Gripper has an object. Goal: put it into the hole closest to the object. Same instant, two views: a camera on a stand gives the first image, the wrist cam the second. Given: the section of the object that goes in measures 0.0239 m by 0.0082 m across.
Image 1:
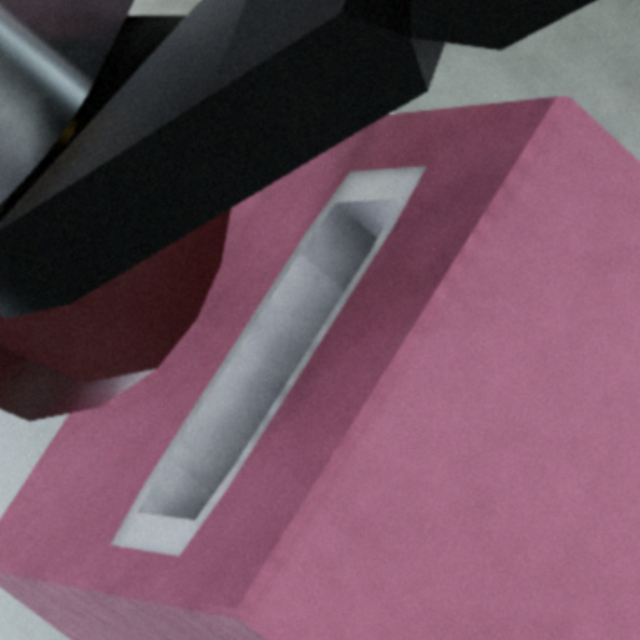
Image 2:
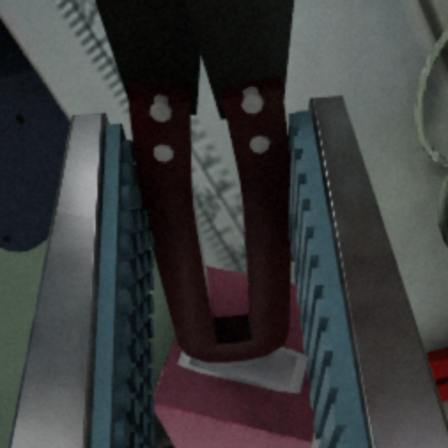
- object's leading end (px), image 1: [180, 311]
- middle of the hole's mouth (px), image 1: [268, 355]
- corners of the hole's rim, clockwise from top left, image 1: [332, 202], [404, 198], [199, 520], [133, 511]
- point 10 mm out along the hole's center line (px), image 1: [155, 263]
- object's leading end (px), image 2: [235, 348]
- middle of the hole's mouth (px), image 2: [243, 360]
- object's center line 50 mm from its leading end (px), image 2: [216, 183]
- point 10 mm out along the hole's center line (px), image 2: [241, 343]
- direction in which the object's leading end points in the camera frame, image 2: [0.03, 0.57, 0.82]
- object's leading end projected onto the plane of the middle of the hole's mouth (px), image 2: [236, 359]
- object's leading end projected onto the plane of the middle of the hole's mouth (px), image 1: [258, 375]
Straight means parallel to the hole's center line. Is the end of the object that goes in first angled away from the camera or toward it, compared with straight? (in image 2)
toward
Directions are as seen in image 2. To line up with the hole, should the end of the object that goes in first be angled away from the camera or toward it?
away
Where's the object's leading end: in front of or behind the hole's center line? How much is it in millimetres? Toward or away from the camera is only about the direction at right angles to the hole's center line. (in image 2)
behind, 0.3 mm
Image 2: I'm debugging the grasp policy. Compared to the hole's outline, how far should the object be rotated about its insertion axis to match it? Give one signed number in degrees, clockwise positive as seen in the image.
20°
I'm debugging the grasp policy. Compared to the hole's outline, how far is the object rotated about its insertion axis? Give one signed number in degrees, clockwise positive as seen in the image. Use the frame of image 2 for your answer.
-20°
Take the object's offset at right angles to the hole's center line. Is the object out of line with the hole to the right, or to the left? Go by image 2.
left
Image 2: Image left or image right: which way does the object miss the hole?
Image left
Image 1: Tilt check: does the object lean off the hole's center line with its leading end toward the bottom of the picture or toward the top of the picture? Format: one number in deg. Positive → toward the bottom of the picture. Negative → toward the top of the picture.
-4
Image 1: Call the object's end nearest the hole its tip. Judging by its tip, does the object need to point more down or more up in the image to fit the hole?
down
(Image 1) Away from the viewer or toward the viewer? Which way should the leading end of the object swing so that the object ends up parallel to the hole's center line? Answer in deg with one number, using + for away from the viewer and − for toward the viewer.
6
